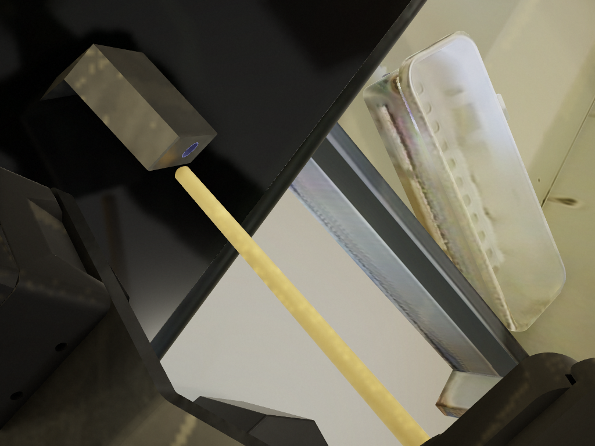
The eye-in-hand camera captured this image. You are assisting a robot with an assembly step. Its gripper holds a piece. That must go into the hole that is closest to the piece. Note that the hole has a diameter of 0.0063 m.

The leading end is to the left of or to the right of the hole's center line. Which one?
left
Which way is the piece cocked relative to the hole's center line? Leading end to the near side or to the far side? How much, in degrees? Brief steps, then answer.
If it were straight, the piece would be seen about 77° from end-on
It's seen about 60° from end-on
Its back end leans 77 - 60 = 17° to the near side, so its leading end points to the far side
Answer: far side, 17°
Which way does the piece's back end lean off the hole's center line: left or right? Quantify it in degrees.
left, 1°
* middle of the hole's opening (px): x=190, y=150
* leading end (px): x=180, y=170
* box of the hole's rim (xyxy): [182, 143, 197, 156]
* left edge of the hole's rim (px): x=182, y=156
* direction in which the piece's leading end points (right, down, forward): [-0.64, -0.69, 0.34]
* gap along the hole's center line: 2.8 mm
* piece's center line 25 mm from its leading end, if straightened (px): x=232, y=227
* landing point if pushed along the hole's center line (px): x=174, y=164
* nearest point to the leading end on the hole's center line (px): x=196, y=156
